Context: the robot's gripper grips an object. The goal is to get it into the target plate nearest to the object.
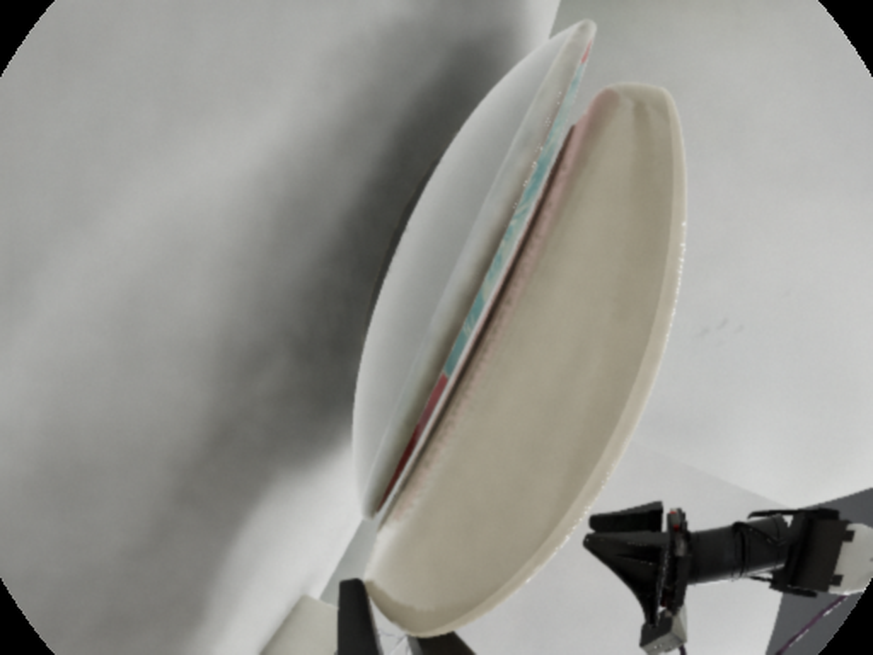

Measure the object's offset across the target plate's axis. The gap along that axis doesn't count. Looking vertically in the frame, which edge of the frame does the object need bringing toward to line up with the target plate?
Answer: The top edge

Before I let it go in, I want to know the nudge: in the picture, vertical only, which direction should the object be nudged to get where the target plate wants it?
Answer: Up
